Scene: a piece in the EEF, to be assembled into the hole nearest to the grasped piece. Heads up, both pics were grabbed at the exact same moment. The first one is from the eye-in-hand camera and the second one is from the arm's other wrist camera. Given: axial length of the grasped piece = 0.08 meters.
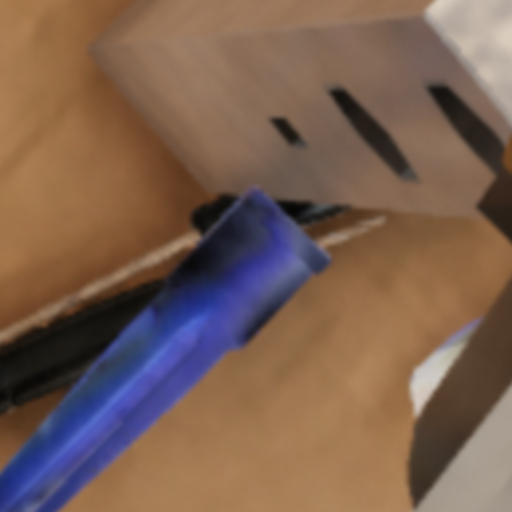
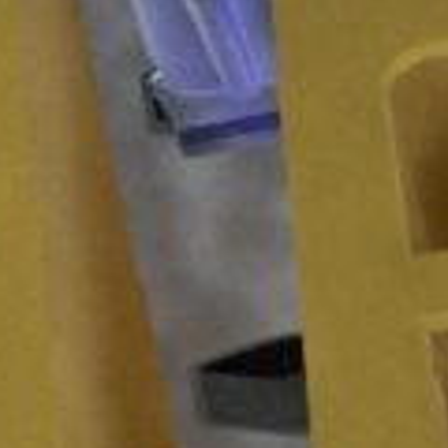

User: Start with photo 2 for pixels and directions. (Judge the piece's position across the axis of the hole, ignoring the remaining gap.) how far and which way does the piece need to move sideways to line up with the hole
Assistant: 1 mm left
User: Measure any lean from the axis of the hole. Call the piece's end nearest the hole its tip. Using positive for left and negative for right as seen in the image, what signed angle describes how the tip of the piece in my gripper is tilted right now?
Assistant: -8°
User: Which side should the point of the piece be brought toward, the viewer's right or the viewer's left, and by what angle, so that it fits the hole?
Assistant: The viewer's left, 8°
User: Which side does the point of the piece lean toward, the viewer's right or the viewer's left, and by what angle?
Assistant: The viewer's right, 8°
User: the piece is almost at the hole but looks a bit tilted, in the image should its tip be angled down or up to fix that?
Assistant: its tip should be angled up.
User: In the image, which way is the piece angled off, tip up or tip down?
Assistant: Tip down
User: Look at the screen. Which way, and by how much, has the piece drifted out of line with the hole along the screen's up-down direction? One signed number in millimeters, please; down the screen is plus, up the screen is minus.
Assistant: +2 mm
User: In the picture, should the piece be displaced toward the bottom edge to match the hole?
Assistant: No
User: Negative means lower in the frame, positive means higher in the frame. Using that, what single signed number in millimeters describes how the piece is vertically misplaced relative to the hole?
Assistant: -2 mm
